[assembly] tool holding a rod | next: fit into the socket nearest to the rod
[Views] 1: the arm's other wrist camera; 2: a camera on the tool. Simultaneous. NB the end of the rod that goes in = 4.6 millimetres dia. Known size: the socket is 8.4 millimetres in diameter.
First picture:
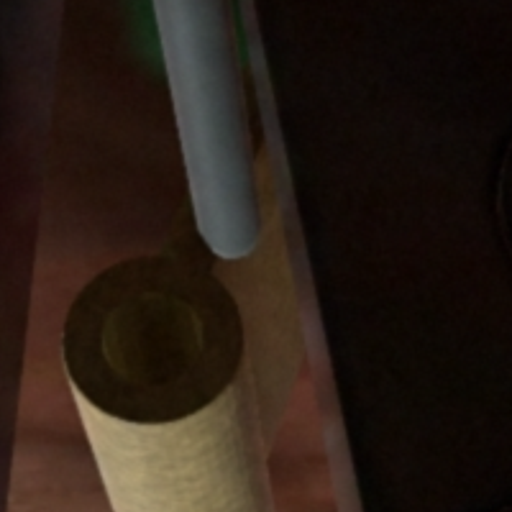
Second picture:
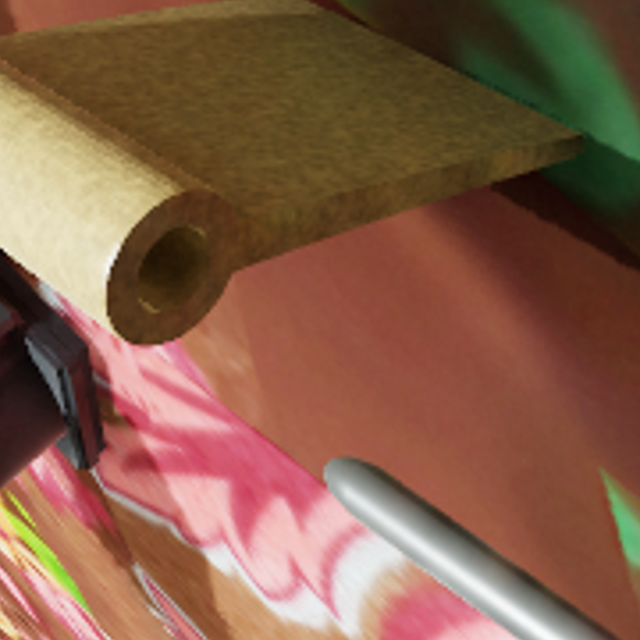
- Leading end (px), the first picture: x=234, y=245
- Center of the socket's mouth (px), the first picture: x=152, y=337
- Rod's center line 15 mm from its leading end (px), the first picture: x=217, y=144
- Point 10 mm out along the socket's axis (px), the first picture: x=138, y=284
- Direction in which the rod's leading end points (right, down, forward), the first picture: [0.17, 0.57, 0.80]
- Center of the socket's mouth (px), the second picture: x=174, y=269
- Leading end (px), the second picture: x=330, y=465
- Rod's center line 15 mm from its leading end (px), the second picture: x=463, y=562
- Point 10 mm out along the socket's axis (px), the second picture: x=247, y=319
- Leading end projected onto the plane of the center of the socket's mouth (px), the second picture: x=173, y=350
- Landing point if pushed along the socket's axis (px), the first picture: x=253, y=363

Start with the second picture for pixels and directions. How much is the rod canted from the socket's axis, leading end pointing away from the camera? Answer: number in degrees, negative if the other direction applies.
0

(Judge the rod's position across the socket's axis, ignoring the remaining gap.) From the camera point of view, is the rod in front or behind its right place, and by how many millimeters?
Behind, 6 mm

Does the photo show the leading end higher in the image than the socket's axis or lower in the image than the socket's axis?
Lower
